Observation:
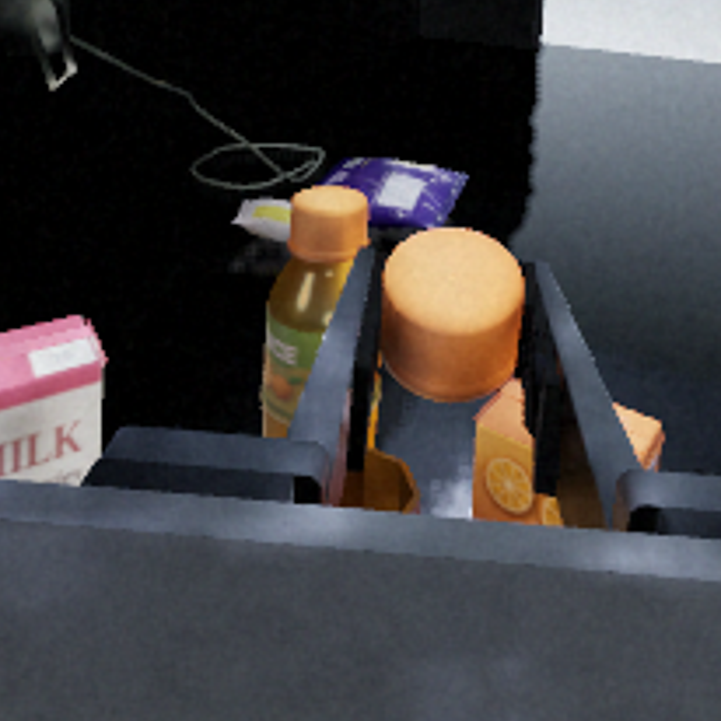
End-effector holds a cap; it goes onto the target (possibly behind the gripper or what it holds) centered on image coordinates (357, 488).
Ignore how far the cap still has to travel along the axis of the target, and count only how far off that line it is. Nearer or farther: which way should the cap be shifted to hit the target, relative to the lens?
Nearer

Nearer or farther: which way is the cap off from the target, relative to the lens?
Farther

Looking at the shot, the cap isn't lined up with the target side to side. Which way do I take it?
Left

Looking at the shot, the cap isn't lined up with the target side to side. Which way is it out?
Right

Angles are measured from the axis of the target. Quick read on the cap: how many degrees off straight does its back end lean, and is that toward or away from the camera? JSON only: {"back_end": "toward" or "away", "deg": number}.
{"back_end": "toward", "deg": 19}

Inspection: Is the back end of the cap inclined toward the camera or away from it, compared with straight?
The back end is inclined 19° toward the camera.
